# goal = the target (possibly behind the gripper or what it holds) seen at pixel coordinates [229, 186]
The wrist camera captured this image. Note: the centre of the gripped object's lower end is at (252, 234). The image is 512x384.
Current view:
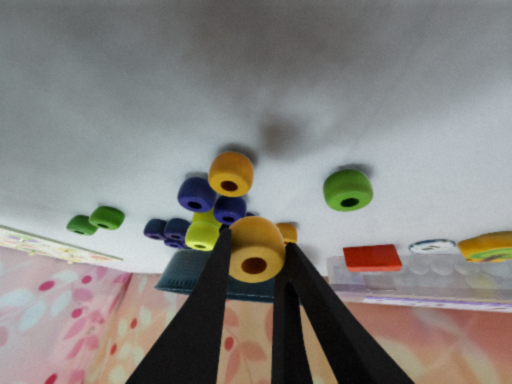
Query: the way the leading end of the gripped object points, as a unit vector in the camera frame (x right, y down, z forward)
[-0.05, -0.49, 0.87]
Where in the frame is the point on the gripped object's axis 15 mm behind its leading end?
(253, 259)
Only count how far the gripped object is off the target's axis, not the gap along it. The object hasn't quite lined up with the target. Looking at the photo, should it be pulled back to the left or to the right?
It should be pulled back to the left.
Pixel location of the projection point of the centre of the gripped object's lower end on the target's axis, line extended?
(219, 230)
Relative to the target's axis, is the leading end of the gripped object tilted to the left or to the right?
left
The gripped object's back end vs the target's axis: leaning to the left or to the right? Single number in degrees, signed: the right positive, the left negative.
3
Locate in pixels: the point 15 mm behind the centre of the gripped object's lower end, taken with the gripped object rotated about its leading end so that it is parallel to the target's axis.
(249, 265)
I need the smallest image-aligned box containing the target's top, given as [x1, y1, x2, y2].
[208, 172, 249, 197]
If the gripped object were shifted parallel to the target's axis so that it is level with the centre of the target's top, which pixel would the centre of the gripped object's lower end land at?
(257, 189)
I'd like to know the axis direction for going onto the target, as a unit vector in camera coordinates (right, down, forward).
[0.08, -0.81, 0.58]
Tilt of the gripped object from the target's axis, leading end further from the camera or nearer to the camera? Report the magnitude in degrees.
further, 26°
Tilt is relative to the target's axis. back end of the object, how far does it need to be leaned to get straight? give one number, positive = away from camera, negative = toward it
+26°
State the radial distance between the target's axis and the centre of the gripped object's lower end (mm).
17.4 mm
